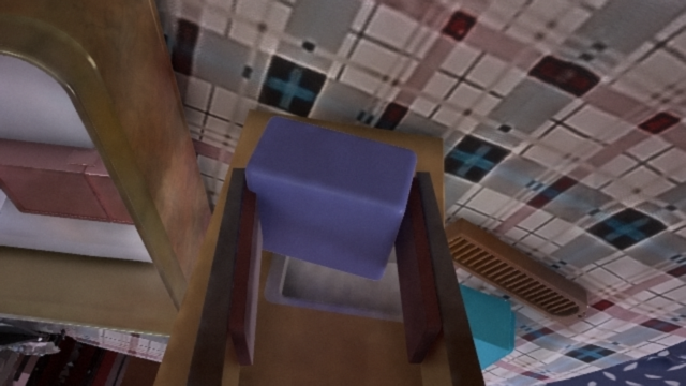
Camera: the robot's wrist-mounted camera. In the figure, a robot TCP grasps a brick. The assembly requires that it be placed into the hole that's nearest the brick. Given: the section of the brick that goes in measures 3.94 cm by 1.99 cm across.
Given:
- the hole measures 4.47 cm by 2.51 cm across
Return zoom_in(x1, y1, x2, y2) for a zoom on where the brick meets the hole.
zoom_in(190, 40, 510, 360)
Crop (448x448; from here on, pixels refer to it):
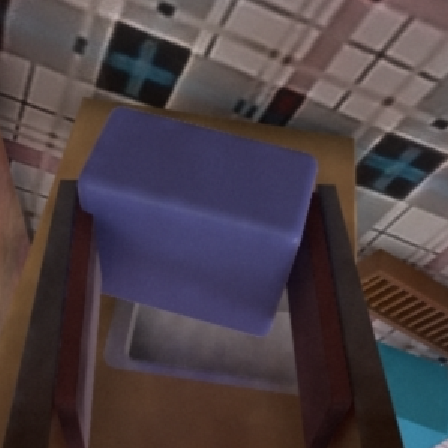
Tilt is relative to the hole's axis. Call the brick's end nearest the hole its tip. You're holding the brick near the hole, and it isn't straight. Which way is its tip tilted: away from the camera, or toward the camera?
away
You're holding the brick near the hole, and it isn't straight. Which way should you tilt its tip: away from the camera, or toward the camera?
toward
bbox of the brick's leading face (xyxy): [91, 221, 285, 342]
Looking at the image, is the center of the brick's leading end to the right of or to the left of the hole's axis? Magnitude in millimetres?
left, 9.4 mm
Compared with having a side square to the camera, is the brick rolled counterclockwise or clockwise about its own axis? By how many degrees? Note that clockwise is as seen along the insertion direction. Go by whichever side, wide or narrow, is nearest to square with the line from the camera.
clockwise, 11.4°
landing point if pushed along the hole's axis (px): (186, 318)
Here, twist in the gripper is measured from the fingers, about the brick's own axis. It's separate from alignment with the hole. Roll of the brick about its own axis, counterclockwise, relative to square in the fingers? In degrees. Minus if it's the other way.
-16.8
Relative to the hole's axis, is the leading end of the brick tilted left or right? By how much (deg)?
right, 0.5°
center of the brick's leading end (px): (190, 278)
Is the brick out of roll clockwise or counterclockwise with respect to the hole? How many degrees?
clockwise, 8.1°
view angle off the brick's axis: 29.0°
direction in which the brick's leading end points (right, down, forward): [-0.07, 0.56, 0.82]
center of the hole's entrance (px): (224, 324)
